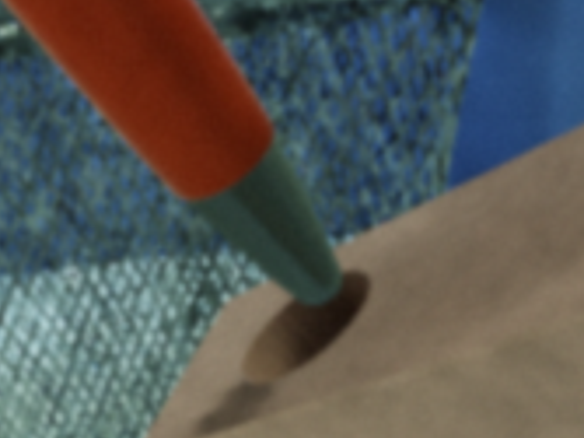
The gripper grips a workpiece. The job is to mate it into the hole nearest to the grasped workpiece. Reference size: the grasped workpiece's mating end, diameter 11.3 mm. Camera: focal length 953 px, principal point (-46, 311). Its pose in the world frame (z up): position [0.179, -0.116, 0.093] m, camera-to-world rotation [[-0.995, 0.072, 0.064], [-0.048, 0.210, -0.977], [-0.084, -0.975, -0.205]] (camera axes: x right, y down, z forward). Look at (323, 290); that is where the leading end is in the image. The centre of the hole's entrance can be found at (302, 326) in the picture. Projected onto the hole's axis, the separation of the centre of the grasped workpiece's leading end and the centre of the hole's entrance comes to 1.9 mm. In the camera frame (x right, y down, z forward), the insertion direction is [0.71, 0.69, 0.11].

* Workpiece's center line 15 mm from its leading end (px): (236, 176)
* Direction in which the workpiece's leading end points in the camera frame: [0.65, 0.65, 0.38]
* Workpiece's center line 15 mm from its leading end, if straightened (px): (213, 176)
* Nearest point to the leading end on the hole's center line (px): (289, 312)
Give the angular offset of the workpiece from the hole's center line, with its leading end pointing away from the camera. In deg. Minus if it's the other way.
15
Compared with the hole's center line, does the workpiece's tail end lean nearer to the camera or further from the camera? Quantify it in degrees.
15 degrees nearer
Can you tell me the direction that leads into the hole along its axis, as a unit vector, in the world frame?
[-0.65, 0.00, -0.76]
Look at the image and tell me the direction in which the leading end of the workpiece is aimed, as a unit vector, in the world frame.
[-0.58, -0.27, -0.77]
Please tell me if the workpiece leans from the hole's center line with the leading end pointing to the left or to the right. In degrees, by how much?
5 degrees left
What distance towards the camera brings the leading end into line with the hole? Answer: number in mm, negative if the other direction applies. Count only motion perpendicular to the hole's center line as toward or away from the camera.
-1.3
